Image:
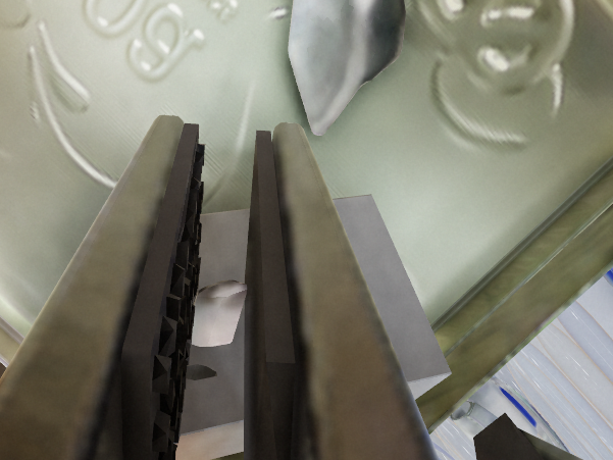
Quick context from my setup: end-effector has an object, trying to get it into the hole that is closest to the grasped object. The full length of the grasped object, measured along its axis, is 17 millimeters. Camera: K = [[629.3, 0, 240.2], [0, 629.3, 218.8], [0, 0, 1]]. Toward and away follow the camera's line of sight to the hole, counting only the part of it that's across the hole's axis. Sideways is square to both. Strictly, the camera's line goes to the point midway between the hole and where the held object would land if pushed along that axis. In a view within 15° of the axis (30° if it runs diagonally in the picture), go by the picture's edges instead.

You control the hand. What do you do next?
Tilt the object's tail end 3° to the right and 5° toward the viewer, pivoting on its leading end. Move the object 6.7 mm away from the viewer. Then slide it straight in.
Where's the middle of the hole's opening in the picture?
[195, 372]
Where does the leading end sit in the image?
[207, 343]
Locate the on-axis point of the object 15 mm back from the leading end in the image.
[223, 291]
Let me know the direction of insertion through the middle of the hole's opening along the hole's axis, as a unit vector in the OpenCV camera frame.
[-0.20, 0.54, 0.82]
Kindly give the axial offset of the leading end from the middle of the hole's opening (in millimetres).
30.2 mm
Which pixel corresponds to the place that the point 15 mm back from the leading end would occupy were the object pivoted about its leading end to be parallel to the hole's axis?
[225, 301]
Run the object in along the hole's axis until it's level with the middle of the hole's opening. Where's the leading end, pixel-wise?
[182, 402]
